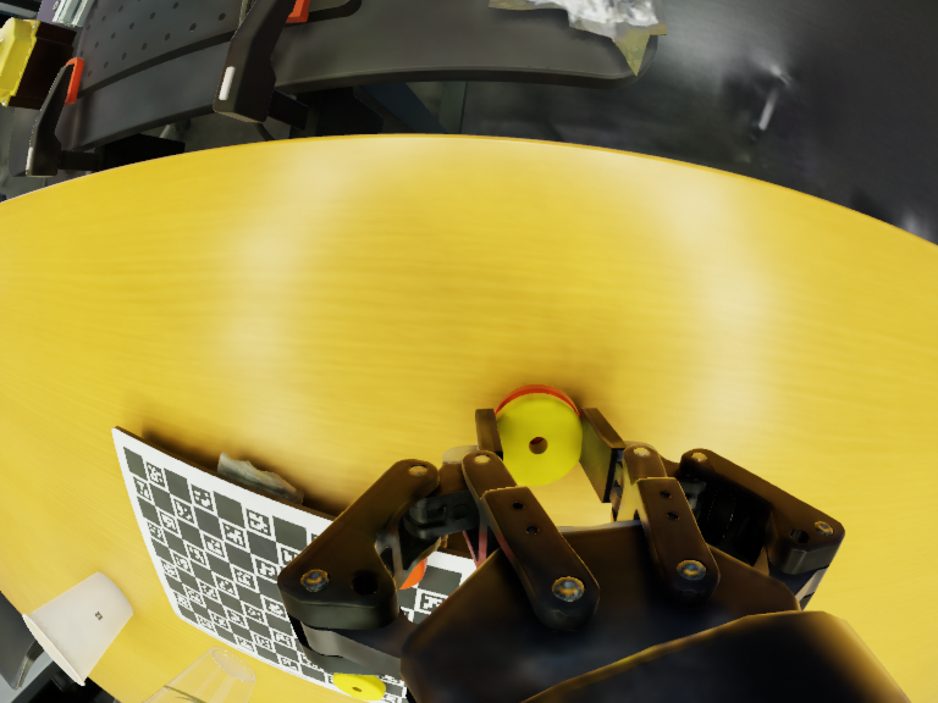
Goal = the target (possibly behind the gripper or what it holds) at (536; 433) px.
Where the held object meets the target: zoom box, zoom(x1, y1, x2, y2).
zoom(450, 360, 630, 540)
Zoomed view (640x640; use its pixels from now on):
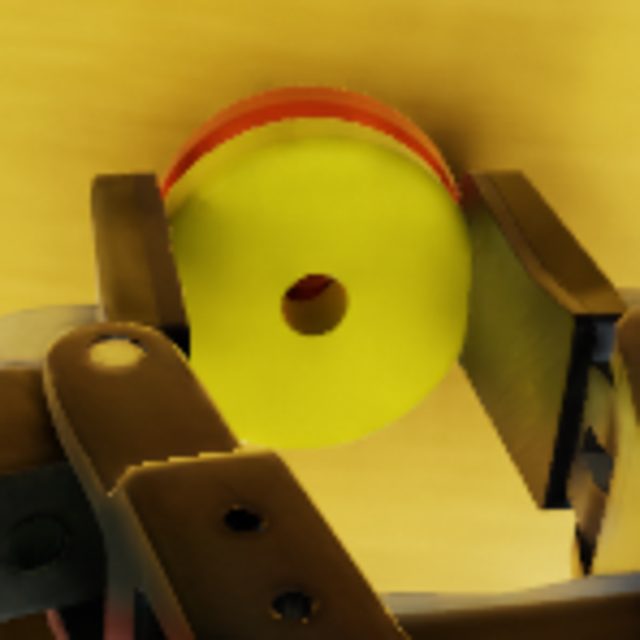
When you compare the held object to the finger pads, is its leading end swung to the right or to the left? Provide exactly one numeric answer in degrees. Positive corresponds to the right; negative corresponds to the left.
1
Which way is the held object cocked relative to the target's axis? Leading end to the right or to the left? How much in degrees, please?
Left, 10°
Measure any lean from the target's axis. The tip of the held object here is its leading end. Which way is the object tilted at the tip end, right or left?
Left
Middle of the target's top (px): (306, 260)
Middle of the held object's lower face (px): (301, 271)
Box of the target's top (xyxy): [146, 108, 465, 401]
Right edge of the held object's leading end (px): (460, 259)
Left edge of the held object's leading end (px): (137, 282)
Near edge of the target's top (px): (306, 107)
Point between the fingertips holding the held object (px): (304, 252)
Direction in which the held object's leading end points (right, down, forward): [-0.02, -0.22, 0.98]
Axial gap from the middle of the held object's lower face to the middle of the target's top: 3.3 mm
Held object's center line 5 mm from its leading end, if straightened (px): (301, 290)
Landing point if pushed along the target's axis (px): (301, 260)
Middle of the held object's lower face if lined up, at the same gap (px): (306, 272)
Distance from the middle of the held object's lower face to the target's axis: 0.6 mm
